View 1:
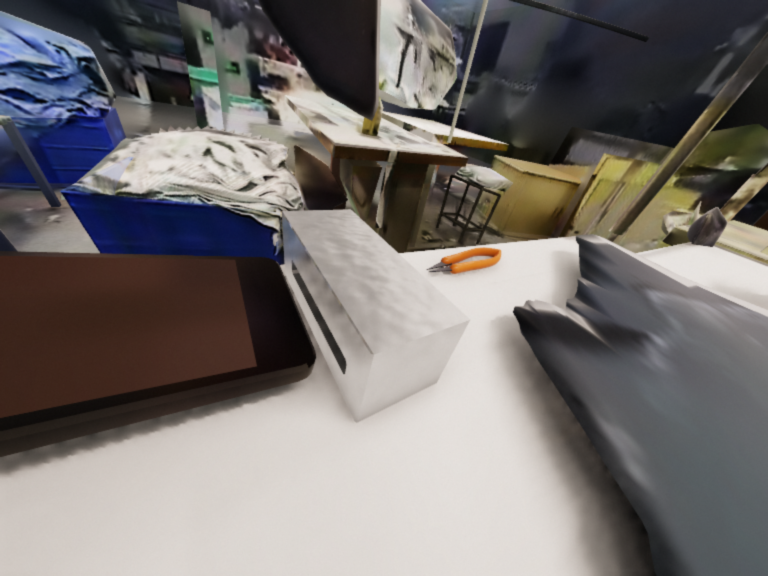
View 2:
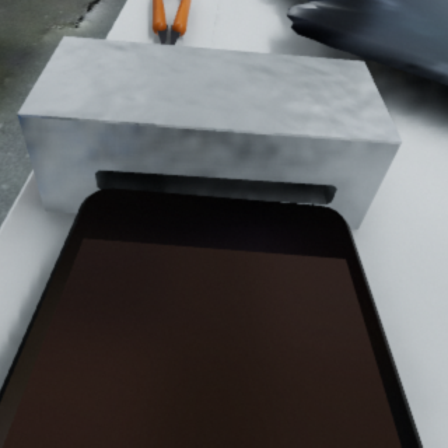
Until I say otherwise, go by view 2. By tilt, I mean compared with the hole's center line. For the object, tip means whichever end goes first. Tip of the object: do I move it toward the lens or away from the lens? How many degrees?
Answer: Toward the lens, 9°
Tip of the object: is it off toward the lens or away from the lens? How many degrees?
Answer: Away from the lens, 9°
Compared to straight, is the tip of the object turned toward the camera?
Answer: No
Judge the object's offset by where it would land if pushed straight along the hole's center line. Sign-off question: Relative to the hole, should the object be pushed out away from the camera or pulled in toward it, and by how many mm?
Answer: Out away from the camera, 4 mm
